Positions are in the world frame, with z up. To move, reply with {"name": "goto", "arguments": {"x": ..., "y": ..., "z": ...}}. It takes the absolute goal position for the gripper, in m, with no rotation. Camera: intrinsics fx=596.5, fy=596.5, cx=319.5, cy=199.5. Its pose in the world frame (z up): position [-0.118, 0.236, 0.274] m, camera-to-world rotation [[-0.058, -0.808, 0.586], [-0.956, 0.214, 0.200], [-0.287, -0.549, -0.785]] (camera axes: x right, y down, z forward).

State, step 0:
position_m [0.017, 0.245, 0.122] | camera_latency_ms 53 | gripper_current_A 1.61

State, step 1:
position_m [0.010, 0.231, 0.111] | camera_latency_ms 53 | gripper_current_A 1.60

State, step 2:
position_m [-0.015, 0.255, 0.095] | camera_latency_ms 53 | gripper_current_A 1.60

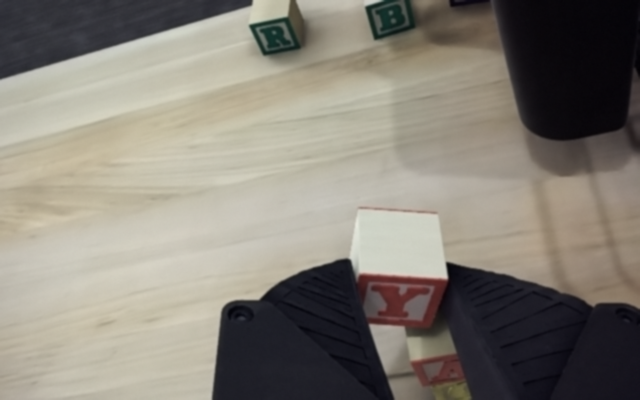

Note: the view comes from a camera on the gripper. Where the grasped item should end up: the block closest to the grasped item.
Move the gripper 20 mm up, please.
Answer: {"name": "goto", "arguments": {"x": -0.015, "y": 0.255, "z": 0.115}}
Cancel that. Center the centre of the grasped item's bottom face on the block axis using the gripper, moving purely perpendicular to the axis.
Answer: {"name": "goto", "arguments": {"x": -0.024, "y": 0.238, "z": 0.095}}
